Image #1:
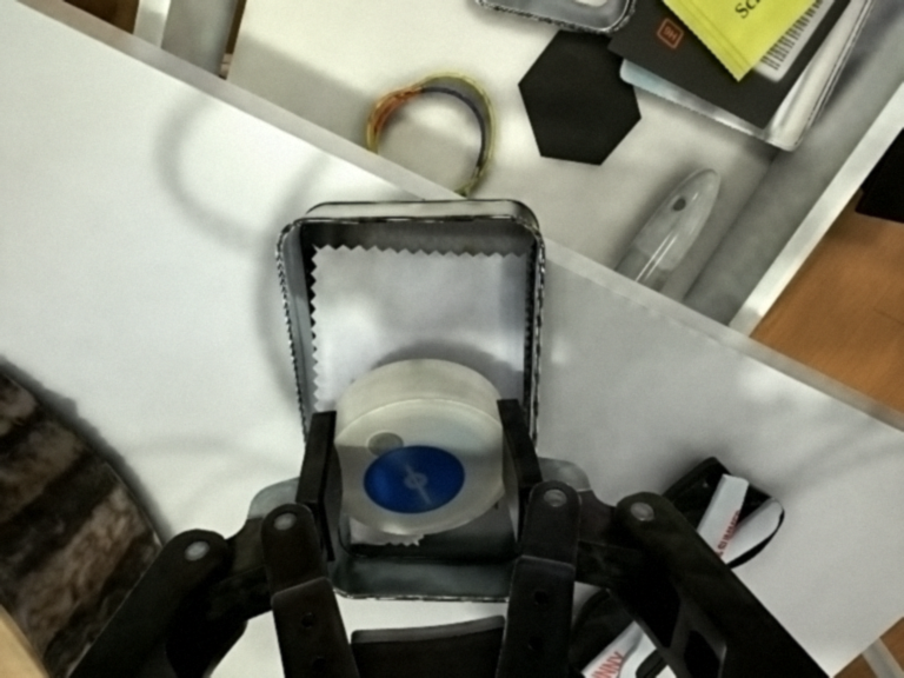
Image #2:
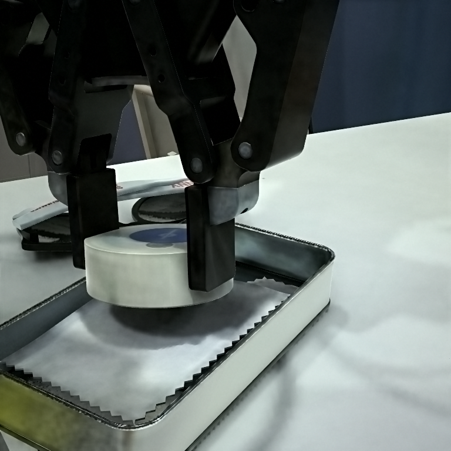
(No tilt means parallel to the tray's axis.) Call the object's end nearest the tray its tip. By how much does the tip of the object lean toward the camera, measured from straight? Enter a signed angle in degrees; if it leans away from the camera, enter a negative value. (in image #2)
12.9°
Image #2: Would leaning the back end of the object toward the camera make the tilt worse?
No
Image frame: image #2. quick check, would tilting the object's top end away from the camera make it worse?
yes
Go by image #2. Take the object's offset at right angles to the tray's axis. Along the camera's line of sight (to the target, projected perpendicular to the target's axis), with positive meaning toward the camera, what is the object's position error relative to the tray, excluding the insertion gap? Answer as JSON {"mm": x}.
{"mm": 6.5}
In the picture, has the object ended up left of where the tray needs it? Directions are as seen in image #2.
Yes
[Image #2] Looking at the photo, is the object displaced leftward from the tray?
Yes
